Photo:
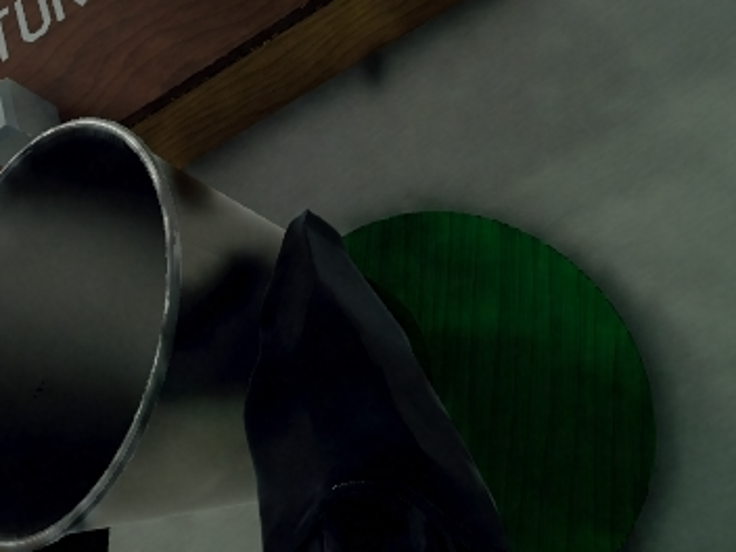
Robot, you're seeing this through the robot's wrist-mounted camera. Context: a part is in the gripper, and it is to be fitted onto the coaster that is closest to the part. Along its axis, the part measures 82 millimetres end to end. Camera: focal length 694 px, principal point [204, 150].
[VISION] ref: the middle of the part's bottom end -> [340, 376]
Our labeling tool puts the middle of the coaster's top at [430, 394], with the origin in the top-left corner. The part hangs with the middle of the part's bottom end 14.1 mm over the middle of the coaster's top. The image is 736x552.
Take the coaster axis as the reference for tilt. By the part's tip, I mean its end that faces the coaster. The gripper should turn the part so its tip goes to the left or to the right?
So the tip goes to the left.
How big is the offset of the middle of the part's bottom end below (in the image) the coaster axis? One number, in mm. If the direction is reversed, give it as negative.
-3.5
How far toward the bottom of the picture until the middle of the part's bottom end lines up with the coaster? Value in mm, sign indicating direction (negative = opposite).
3.5
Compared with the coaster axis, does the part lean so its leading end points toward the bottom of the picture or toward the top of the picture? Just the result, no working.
Down
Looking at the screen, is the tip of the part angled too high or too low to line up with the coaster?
Too low
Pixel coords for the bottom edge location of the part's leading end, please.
[345, 487]
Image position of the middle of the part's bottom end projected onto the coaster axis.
[416, 391]
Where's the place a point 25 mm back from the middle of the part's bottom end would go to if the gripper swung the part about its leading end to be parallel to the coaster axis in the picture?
[299, 368]
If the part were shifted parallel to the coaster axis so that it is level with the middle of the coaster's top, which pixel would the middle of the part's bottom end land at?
[359, 380]
